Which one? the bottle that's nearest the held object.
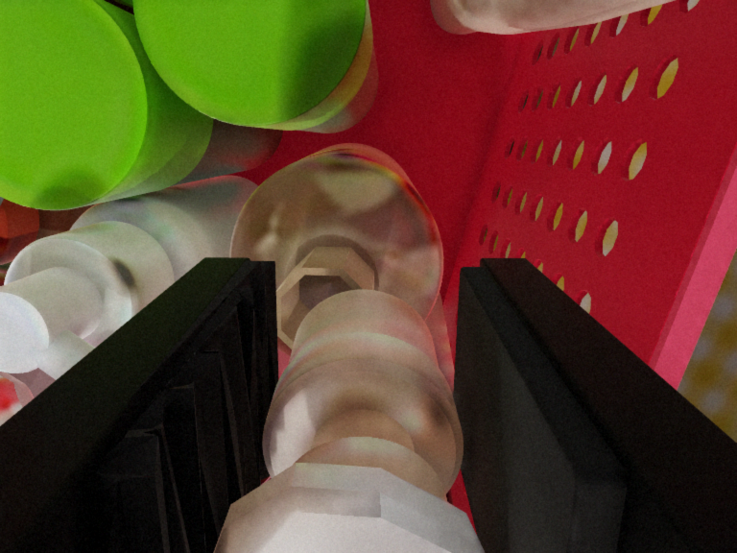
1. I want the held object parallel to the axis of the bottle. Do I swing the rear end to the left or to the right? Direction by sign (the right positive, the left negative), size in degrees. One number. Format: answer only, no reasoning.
-1.8

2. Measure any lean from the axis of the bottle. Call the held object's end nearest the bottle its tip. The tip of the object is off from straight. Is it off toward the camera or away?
toward

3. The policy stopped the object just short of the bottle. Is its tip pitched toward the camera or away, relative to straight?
Its tip is pitched toward the camera.

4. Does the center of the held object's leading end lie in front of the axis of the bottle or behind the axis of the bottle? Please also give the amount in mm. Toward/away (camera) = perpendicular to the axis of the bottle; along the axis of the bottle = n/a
0.0 mm
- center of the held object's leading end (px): [363, 356]
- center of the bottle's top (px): [322, 316]
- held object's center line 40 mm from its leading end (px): [350, 542]
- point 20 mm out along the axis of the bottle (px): [306, 356]
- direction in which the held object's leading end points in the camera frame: [0.02, -0.31, 0.95]
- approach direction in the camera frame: [0.04, -0.24, 0.97]
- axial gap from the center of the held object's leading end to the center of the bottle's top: 14.3 mm
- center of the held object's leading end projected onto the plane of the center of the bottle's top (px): [367, 327]
